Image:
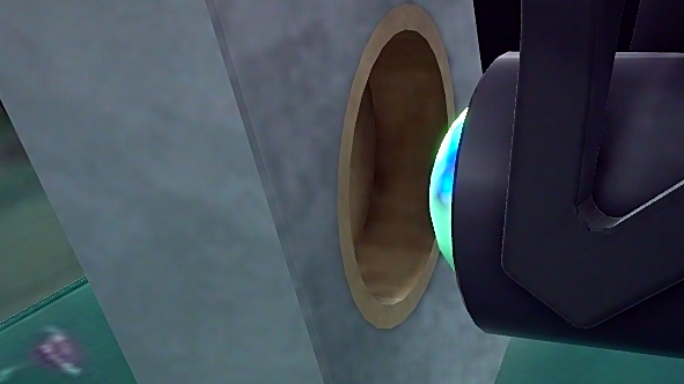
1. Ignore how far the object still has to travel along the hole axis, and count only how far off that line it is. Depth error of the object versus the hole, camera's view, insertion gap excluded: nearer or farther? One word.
nearer

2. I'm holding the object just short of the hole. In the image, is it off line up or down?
down

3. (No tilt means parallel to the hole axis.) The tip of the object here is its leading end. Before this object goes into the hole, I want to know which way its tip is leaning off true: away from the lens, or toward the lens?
Away from the lens

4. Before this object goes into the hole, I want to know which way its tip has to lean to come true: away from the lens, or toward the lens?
Toward the lens

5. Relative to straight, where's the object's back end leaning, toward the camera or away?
It's leaning toward the camera.
